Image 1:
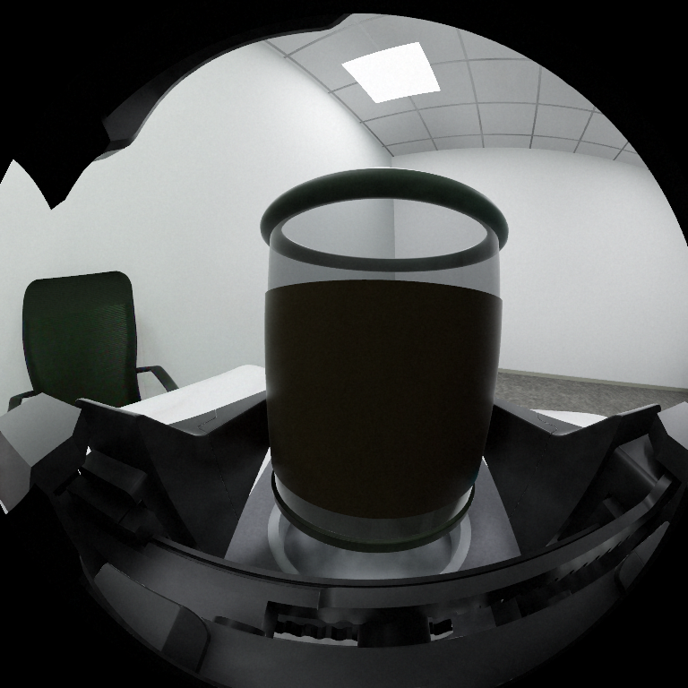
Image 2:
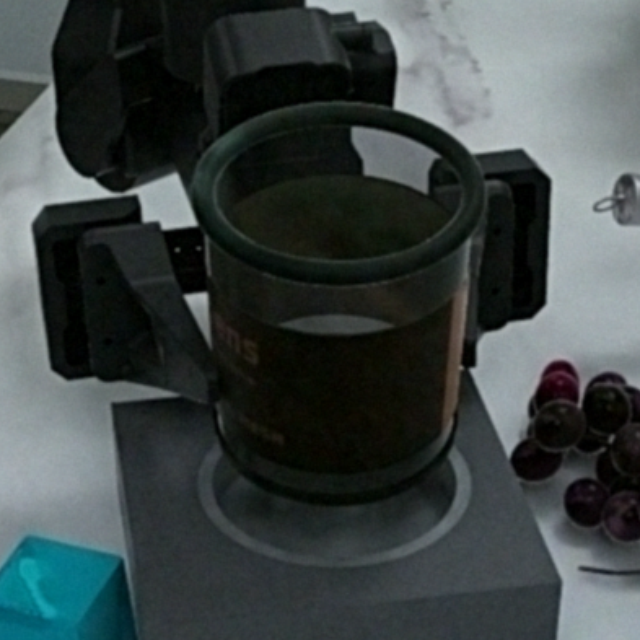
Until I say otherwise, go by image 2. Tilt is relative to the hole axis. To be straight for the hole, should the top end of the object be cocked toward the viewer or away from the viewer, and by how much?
Away from the viewer, 8°
